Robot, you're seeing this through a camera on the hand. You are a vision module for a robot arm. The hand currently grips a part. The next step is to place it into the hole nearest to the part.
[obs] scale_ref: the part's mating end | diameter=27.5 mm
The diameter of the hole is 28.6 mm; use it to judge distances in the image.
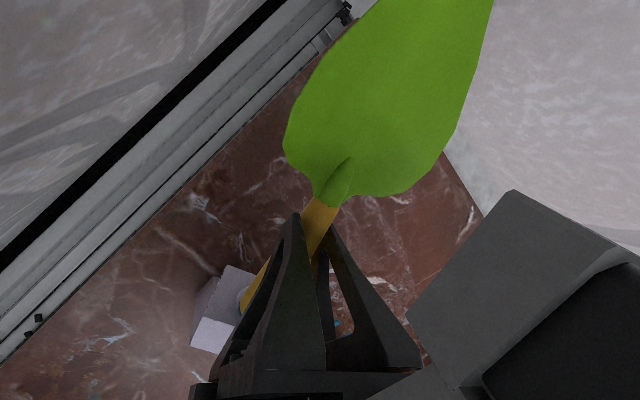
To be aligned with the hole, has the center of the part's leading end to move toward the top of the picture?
Yes
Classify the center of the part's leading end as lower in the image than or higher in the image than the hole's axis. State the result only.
Lower
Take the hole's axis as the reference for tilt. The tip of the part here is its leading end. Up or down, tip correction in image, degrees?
Up 6°
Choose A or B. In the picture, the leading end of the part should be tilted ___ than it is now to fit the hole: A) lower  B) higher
B
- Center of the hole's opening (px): x=255, y=303
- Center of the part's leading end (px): x=256, y=310
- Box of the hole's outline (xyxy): [235, 285, 273, 322]
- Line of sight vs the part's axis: 35°
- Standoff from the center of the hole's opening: 7.2 mm
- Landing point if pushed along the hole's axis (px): x=253, y=314
